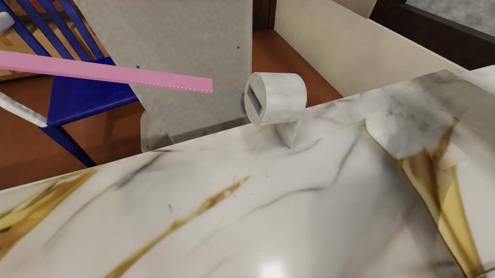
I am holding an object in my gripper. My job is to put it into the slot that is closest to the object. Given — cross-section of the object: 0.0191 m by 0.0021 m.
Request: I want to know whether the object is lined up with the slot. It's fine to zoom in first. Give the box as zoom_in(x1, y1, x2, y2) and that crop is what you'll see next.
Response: zoom_in(110, 0, 290, 180)
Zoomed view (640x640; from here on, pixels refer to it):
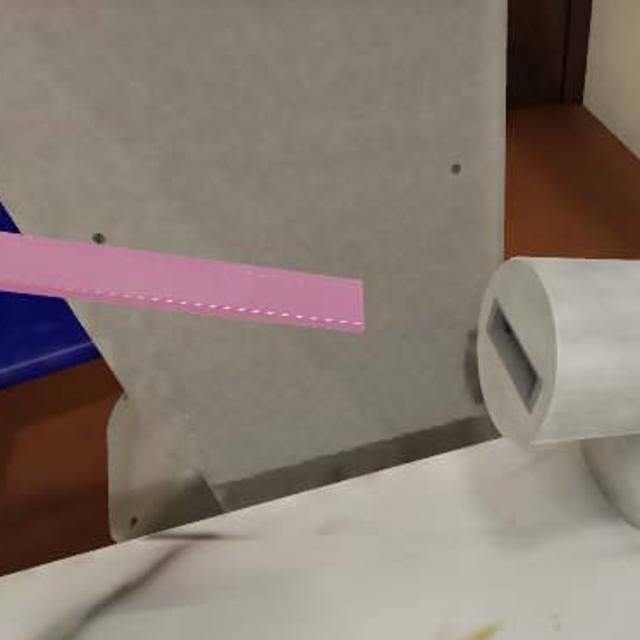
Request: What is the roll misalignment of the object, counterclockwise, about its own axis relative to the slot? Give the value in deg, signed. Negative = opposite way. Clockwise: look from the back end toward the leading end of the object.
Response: 8
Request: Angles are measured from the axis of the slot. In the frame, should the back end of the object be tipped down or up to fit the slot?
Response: down
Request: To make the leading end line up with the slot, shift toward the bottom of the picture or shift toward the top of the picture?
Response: Down
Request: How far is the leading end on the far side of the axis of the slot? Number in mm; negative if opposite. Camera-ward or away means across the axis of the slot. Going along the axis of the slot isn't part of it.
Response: 4.2
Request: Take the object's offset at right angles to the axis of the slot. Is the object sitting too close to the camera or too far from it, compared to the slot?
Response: Too far
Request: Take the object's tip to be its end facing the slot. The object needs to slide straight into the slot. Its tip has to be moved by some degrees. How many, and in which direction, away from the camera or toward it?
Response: 11 degrees, away from the camera.
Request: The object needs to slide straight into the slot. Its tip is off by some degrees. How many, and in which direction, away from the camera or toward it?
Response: 11 degrees, toward the camera.
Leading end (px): (363, 305)
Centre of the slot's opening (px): (512, 354)
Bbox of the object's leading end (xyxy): [363, 280, 364, 333]
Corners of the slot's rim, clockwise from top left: (497, 304), (538, 378), (527, 406), (489, 332)
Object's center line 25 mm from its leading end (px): (234, 289)
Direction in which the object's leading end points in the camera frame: [0.97, 0.06, 0.24]
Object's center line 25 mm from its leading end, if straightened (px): (233, 305)
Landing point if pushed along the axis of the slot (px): (503, 305)
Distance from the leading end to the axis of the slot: 11.5 mm
